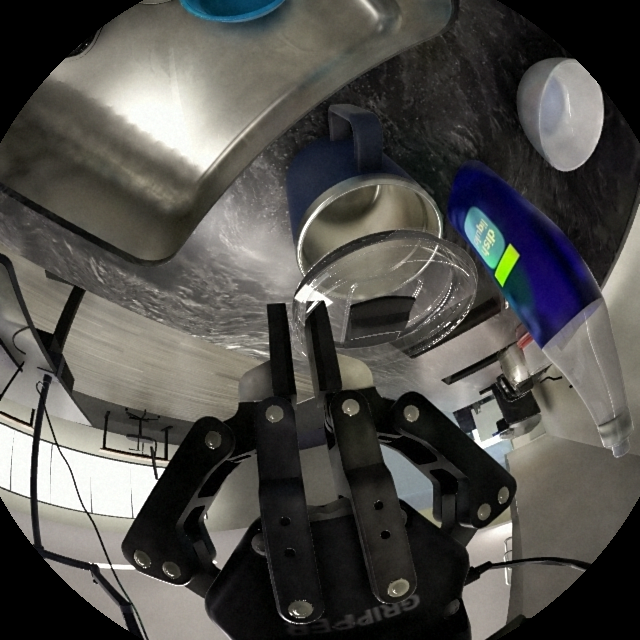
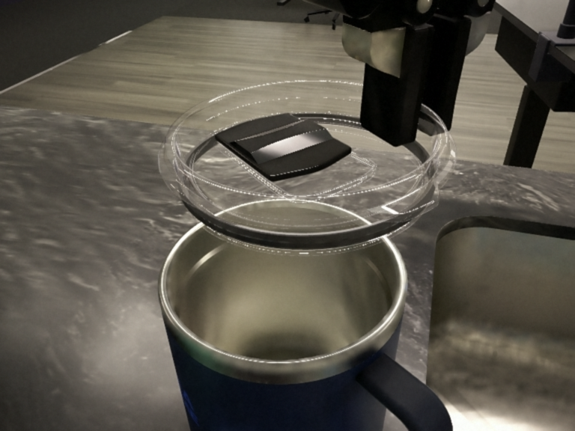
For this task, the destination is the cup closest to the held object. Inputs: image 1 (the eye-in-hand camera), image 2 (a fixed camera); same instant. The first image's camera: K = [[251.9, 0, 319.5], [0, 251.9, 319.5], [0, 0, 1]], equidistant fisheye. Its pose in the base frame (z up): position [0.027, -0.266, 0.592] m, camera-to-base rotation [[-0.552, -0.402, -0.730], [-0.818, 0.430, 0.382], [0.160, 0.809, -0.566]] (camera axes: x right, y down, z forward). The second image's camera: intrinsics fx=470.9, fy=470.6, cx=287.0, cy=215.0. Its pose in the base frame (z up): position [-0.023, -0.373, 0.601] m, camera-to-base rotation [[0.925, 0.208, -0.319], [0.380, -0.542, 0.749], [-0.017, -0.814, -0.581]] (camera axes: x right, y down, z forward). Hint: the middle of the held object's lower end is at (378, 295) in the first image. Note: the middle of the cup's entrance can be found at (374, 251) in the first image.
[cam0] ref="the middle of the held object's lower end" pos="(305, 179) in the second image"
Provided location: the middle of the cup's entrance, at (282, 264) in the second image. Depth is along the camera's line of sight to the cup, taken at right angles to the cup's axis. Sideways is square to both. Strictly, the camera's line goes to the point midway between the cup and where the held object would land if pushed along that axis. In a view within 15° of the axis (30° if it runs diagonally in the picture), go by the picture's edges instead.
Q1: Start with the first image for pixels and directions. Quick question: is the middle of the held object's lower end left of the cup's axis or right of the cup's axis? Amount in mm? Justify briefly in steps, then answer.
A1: Leading end at (378, 295), cup at (374, 251)
Gap along the axis ≈ 33.7 mm
Pushed straight in, it lands at (359, 250)
Its miss has a component of 13.3 px left
Scale that way ≈ 1.75 px/mm
Offset = 13.3 / 1.75 = 7.6 mm
Final answer: 7.6 mm left
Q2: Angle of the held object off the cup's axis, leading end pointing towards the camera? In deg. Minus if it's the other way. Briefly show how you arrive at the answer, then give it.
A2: Leading end at (378, 295)
10 mm back along its center line: (384, 312)
If it were straight, that would be at (384, 312)
The difference has a component of 0.3 px farther from the camera
At about 1.18 px/mm, that's 0.3 / 1.18 = 0.3 mm
Its back end leans asin(0.3 / 10) = 2° that way, so its leading end points closer to the camera
Final answer: 2
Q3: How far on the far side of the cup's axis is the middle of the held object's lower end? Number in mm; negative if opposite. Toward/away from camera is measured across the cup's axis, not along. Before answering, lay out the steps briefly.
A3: The first image: leading end at (378, 295), cup at (374, 251)
The second image: leading end at (305, 179), cup at (282, 264)
Let g be the gap along the axis, d the offset away from the first image's camera, and s the offset to the right in the first image
s ≈ -7.6 mm
In the first image it looks 19.6 mm out along the axis: 0.7 g + 0.71 d + 0.03 s = 19.6
In the second image it looks 8.5 mm across the axis (right is positive): -0.85 d - 0.53 s = 8.5
Solving: g = 33.7 mm, d = -5.3 mm
Final answer: -5.3
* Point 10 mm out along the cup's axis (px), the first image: (380, 262)
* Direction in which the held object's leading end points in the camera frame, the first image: [-0.17, -0.82, 0.55]
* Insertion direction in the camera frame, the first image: [-0.16, -0.81, 0.57]
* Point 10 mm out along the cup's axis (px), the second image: (281, 243)
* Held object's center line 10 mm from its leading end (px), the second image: (305, 151)
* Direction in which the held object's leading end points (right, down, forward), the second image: [0.04, 0.82, 0.57]
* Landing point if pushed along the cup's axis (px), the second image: (305, 257)
